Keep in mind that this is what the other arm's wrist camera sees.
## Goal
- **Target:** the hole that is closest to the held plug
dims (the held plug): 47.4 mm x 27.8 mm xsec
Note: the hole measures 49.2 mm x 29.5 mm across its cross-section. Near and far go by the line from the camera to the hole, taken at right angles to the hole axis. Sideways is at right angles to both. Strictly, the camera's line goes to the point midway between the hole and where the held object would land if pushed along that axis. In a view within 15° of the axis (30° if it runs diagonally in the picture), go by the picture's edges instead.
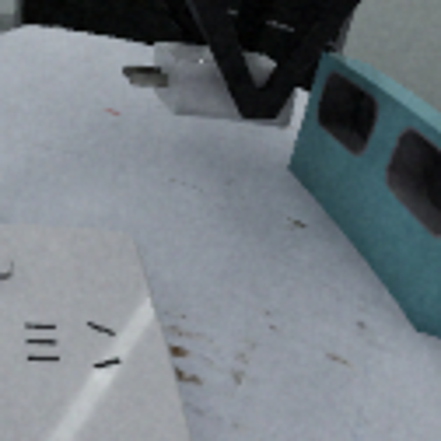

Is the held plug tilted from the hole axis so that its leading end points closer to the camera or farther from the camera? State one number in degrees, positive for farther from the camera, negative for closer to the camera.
-3
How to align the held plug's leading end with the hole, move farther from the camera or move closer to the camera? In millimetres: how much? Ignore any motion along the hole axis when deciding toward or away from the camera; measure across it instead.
Unclear from this view: somewhere between 13 mm closer and 0 mm. A closer look or another angle would help.
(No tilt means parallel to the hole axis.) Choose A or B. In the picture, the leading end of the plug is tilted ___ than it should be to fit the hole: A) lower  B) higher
B
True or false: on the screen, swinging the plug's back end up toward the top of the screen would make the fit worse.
False
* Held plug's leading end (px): [276, 91]
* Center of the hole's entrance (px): [345, 111]
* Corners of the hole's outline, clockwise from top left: [330, 68], [380, 103], [359, 159], [314, 119]
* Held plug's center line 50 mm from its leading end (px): [160, 76]
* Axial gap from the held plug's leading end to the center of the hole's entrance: 31 mm
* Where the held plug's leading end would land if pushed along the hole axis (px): [340, 107]
